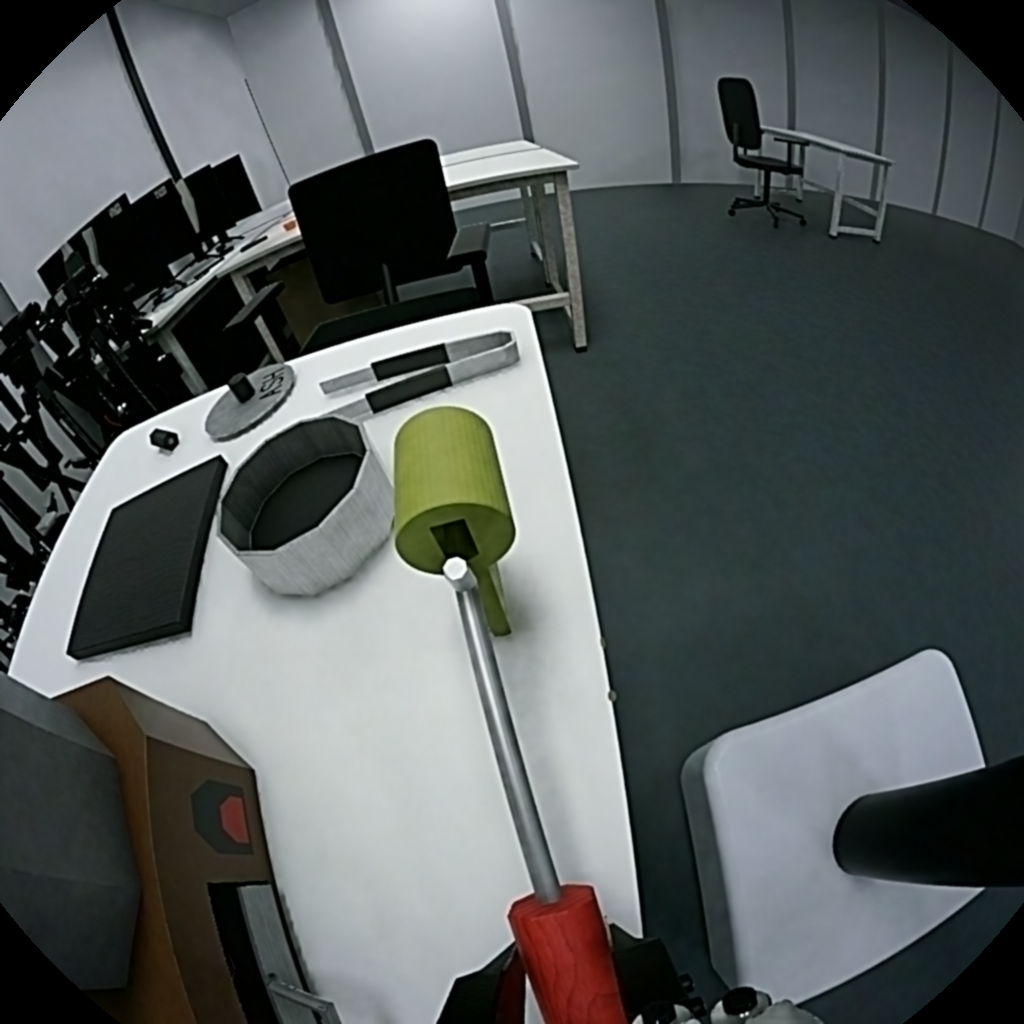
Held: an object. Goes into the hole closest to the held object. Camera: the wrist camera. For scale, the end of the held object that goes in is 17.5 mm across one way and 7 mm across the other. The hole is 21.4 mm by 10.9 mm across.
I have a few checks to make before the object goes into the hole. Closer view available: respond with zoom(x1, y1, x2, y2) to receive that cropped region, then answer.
zoom(230, 410, 600, 780)
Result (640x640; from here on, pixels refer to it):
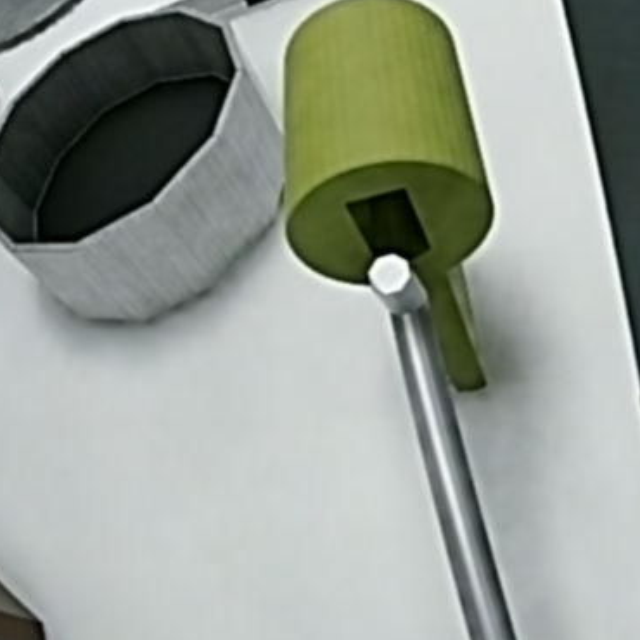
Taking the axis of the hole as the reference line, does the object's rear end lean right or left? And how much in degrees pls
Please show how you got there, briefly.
Leading end at [396, 274]
50 mm back along its center line: [464, 552]
If it were straight, that would be at [440, 551]
The difference has a component of 24.6 px right
At about 6.56 px/mm, that's 24.6 / 6.56 = 3.8 mm
Its rear end leans asin(3.8 / 50) = 4° that way, so its leading end points left
Answer: Right, 4°
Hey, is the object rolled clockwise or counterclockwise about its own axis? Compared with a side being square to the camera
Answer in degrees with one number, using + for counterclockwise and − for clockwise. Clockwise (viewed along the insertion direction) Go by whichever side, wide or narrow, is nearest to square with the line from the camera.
8
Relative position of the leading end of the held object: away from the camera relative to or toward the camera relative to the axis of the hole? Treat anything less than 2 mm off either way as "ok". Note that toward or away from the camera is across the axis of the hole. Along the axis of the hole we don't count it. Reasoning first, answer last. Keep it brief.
Leading end at [396, 274], hole at [391, 230]
Gap along the axis ≈ 7.8 mm
Pushed straight in, it lands at [392, 239]
Its miss has a component of 9.4 px away from the camera
Scale that way ≈ 3.22 px/mm
Offset = 9.4 / 3.22 = 2.9 mm
Answer: Away
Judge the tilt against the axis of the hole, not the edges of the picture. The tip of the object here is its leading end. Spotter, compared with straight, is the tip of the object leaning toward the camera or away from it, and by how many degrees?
Toward the camera, 9°
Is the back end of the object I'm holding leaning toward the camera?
No.
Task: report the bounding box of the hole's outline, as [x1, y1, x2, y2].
[346, 188, 429, 263]
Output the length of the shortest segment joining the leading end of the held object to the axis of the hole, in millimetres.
2.9 mm
